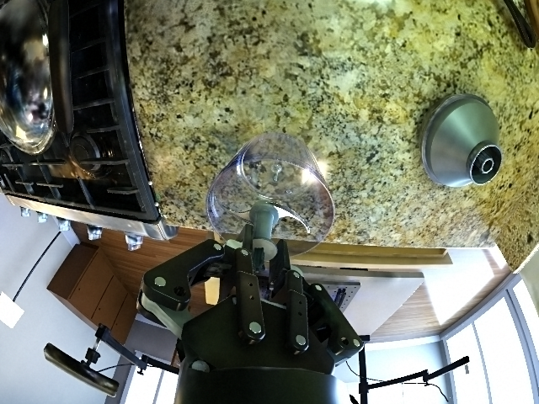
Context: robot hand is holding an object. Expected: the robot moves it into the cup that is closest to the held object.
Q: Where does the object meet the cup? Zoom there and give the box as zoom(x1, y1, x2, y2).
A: zoom(130, 60, 390, 320)
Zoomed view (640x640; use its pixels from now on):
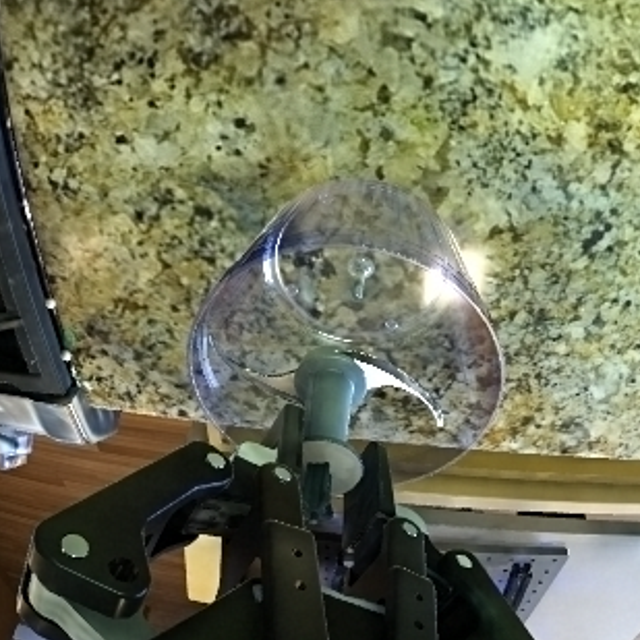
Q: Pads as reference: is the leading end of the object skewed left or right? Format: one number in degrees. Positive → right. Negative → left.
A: -1
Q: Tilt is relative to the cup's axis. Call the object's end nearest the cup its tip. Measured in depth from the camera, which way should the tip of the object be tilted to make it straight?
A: Toward the camera
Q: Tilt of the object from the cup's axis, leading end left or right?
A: left
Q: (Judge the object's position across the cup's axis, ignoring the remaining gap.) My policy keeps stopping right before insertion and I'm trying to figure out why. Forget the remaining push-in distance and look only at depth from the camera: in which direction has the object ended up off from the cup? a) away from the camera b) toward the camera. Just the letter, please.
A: b
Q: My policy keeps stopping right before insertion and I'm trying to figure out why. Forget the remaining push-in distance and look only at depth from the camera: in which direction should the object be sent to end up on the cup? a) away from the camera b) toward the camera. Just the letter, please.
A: a
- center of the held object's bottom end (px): [331, 371]
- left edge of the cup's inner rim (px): [191, 360]
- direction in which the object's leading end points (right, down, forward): [0.04, -0.54, 0.84]
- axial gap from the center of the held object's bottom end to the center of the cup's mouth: 1.8 mm
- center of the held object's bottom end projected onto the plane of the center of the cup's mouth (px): [332, 368]
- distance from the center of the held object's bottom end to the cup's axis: 10.7 mm
